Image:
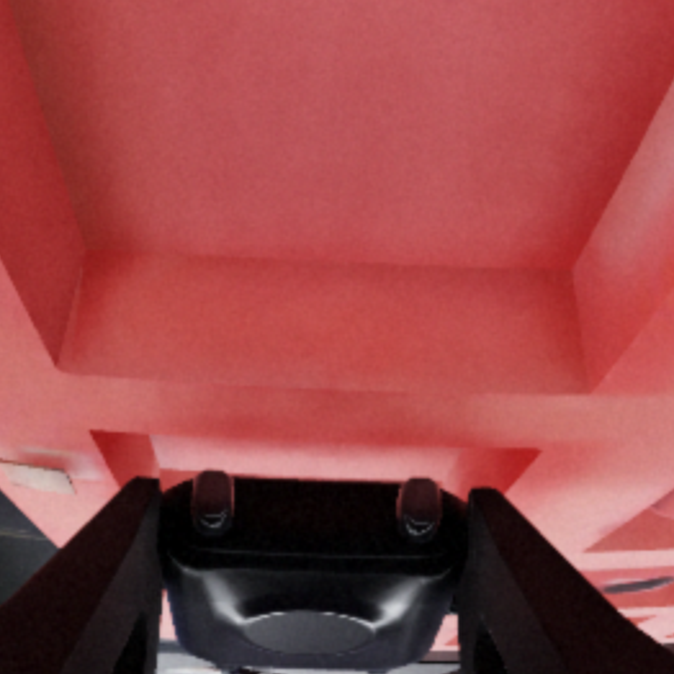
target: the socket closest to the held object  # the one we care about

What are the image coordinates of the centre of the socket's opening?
(306, 507)

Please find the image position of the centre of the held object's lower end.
(309, 555)

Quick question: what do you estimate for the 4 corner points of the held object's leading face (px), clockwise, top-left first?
(154, 465), (477, 477), (426, 619), (181, 610)

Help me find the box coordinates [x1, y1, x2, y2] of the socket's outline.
[85, 423, 547, 555]

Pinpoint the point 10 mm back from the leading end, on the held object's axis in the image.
(307, 630)

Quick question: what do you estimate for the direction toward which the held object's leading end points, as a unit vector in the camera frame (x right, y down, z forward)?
[0.03, -0.68, 0.73]

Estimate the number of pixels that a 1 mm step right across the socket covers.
7.7

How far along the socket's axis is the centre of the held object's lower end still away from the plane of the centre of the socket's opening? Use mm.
7.8 mm

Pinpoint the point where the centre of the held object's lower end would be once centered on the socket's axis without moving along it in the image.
(304, 564)

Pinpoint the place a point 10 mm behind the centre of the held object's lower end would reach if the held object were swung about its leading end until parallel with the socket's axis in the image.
(306, 635)

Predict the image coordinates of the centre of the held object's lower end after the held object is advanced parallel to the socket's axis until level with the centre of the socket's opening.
(311, 495)

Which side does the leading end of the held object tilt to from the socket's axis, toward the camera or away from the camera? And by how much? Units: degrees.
Away, 14.6 degrees

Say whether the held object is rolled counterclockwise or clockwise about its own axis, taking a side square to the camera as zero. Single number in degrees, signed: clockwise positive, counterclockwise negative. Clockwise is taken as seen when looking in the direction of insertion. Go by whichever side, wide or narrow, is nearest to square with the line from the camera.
1.4

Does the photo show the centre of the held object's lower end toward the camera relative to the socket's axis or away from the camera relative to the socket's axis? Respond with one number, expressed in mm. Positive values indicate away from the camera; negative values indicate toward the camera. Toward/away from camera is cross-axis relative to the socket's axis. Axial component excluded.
-6.4

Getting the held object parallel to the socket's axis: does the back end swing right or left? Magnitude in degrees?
Left, 0.7 degrees

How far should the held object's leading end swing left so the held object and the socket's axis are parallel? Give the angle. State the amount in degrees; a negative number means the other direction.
-0.7

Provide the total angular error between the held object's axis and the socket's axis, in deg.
14.7 degrees
